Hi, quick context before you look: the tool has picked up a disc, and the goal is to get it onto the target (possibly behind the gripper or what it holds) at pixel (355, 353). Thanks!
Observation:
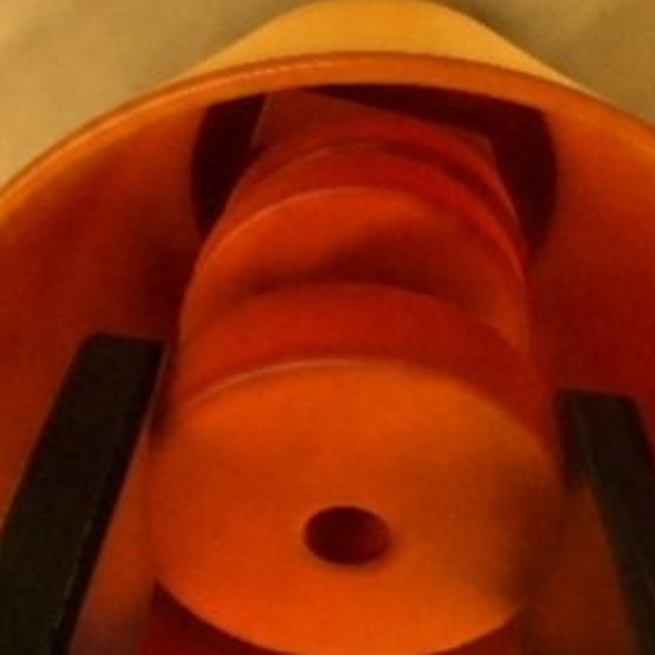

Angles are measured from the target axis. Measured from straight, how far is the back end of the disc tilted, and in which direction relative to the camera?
8°, away from the camera
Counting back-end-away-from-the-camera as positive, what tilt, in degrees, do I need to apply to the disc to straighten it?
-8 degrees
